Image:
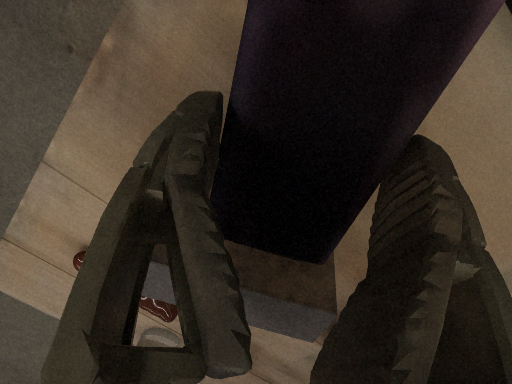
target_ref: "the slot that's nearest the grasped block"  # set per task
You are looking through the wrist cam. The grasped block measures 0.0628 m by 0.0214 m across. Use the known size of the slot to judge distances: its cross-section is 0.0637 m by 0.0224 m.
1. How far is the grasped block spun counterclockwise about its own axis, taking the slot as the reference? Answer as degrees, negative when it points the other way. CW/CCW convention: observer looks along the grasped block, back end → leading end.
1
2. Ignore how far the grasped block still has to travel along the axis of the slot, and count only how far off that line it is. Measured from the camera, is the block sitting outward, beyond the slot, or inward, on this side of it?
Inward
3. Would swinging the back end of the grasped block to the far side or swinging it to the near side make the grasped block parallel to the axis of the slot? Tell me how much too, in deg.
far side, 1°
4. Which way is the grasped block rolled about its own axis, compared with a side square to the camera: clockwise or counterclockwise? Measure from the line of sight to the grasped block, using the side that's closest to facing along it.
counterclockwise
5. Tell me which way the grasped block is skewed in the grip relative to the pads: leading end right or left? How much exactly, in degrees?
left, 1°
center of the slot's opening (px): [260, 234]
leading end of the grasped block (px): [265, 236]
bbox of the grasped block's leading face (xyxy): [203, 208, 322, 267]
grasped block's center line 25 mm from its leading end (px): [279, 203]
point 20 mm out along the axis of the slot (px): [269, 211]
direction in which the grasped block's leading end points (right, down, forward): [-0.24, 0.71, 0.66]
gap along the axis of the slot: 15.4 mm
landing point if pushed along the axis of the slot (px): [258, 254]
